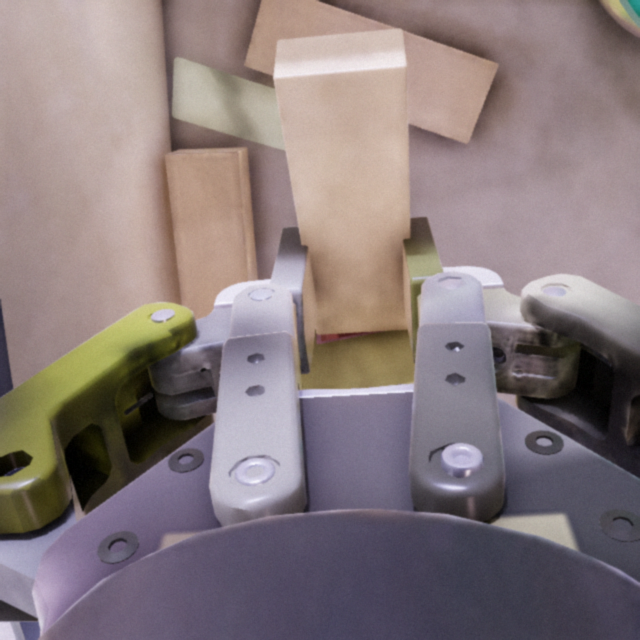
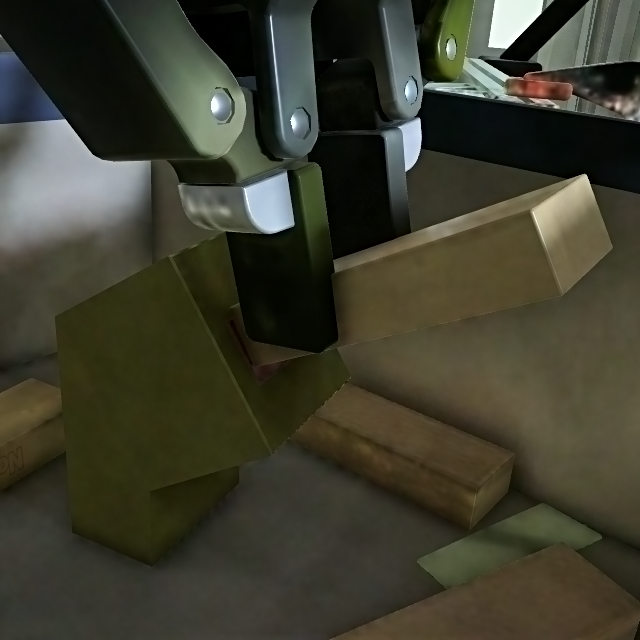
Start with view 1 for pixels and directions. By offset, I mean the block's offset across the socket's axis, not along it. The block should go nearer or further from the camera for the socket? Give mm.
Further, 2.7 mm.

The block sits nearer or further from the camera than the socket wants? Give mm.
Nearer, 2.7 mm.

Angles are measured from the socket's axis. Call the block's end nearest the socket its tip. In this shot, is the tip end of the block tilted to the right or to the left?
It's tilted to the left.

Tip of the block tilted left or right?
Left
